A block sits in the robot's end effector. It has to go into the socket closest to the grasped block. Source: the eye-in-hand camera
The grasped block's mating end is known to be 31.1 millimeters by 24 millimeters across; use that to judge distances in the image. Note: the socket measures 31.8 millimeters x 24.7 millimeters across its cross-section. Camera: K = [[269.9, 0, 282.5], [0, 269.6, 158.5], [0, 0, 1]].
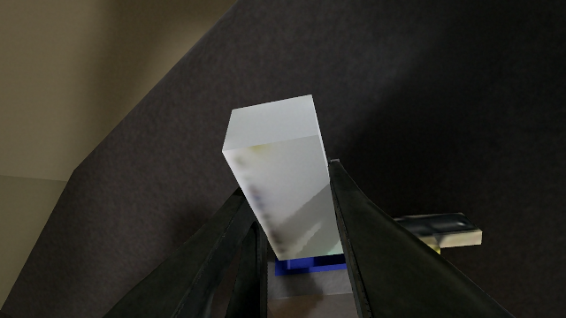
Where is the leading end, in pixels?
(310, 233)
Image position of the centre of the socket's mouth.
(311, 244)
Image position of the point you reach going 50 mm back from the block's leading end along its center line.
(290, 155)
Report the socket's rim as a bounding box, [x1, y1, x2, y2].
[281, 221, 346, 270]
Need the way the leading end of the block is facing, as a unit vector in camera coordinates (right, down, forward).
[0.21, 0.73, 0.65]
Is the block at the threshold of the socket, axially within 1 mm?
no
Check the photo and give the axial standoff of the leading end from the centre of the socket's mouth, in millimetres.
15.6 mm
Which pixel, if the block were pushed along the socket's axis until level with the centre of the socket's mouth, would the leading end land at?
(314, 250)
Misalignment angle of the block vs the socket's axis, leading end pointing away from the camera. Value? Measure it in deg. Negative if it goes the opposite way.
2
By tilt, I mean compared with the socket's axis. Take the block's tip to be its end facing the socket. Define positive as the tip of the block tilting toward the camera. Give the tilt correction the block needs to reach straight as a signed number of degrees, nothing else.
2
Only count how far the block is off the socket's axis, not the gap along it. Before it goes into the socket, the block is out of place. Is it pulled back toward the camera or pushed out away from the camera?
Pulled back
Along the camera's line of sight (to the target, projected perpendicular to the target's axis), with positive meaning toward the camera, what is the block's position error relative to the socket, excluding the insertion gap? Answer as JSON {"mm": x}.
{"mm": 4.0}
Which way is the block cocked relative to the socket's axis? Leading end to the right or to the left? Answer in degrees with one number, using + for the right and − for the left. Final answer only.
0
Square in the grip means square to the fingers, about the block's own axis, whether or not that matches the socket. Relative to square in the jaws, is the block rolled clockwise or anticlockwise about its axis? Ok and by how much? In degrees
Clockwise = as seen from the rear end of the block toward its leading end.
0°
